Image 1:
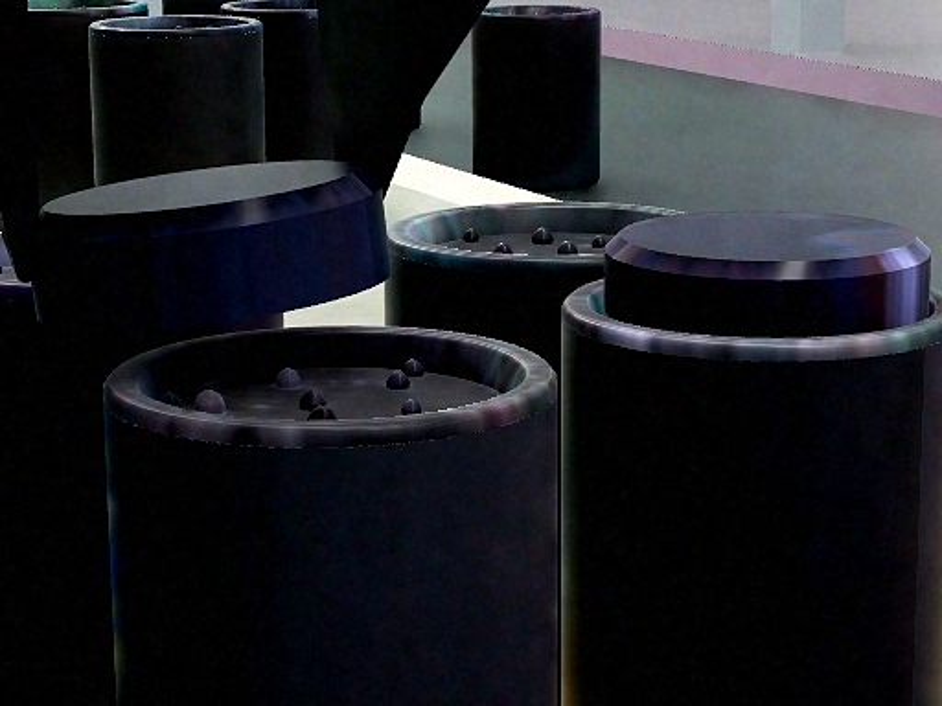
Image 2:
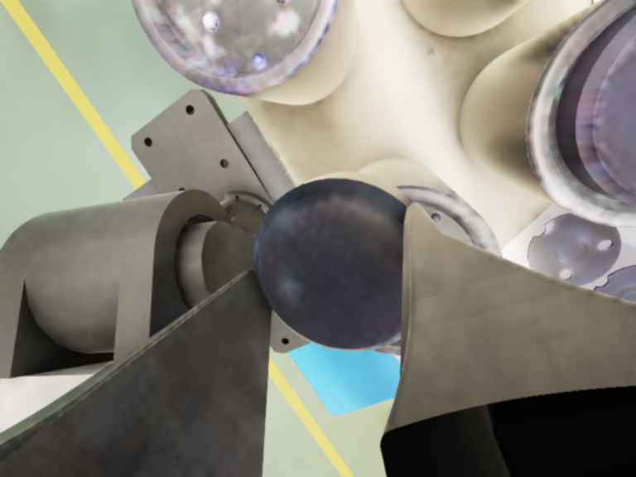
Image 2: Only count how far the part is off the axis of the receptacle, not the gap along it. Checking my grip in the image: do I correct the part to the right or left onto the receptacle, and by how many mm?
Right, 20 mm
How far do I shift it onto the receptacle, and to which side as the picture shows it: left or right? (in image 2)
20 mm to the right
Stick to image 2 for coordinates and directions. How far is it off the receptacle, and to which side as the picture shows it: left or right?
20 mm to the left
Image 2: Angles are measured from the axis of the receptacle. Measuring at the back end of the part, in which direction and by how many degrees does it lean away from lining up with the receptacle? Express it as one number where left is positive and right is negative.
+6.3°
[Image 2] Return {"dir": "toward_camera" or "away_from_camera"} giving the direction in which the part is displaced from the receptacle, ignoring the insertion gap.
{"dir": "toward_camera"}
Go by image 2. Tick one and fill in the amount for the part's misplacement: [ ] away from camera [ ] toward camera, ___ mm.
Toward camera, 14 mm
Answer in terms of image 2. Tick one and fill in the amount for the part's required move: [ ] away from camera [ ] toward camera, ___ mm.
Away from camera, 14 mm
